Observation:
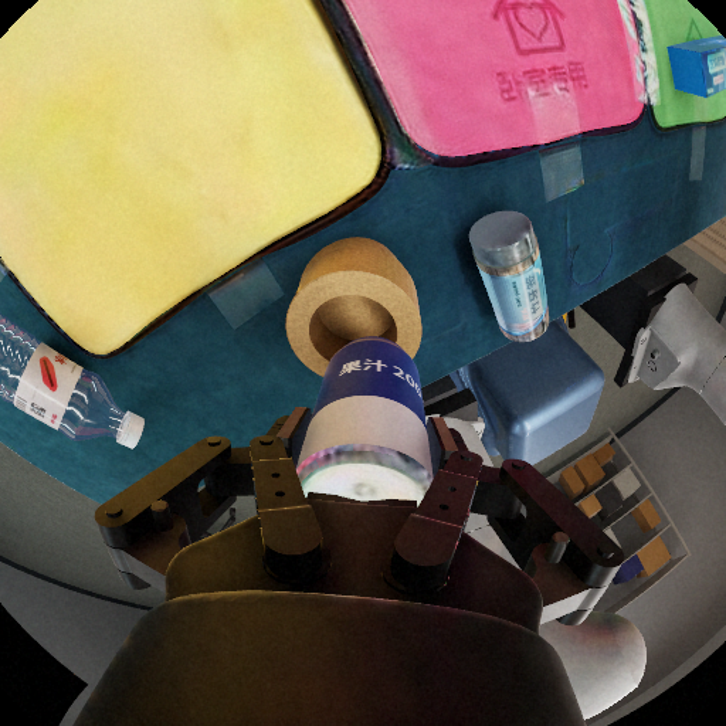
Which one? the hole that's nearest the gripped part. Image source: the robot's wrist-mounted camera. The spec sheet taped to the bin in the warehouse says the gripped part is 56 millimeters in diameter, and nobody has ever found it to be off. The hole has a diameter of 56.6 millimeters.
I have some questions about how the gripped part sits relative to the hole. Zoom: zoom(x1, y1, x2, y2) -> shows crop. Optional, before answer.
zoom(210, 270, 590, 650)
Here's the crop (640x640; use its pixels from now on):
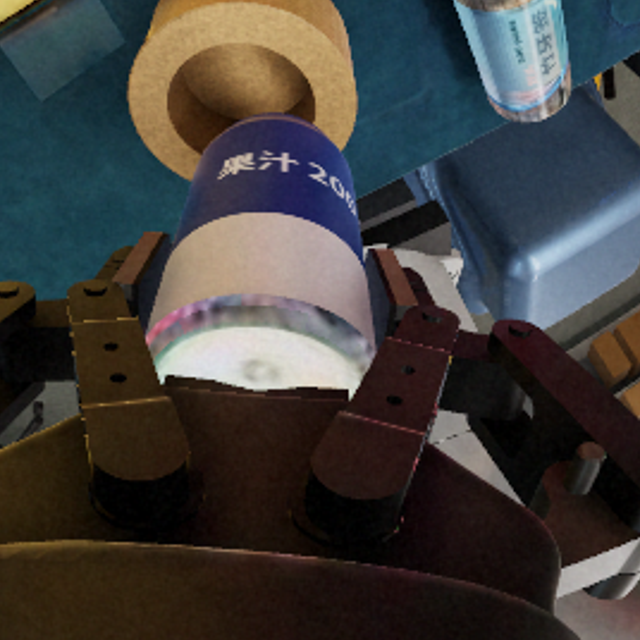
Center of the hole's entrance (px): [240, 109]
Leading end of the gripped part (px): [274, 173]
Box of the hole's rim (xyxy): [167, 42, 315, 166]
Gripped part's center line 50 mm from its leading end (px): [267, 260]
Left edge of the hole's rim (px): [166, 102]
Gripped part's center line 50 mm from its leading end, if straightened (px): [267, 280]
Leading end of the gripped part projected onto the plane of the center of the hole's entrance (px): [276, 143]

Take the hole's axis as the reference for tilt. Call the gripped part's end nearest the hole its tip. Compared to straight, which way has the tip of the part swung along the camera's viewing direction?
Away from the camera

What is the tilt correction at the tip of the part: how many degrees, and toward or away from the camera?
10° toward the camera

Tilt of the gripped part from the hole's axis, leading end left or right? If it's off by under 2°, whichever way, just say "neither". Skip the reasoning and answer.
neither

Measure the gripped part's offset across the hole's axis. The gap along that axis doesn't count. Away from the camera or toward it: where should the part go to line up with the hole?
Toward it

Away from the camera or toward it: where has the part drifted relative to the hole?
Away from it
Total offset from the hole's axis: 21 mm
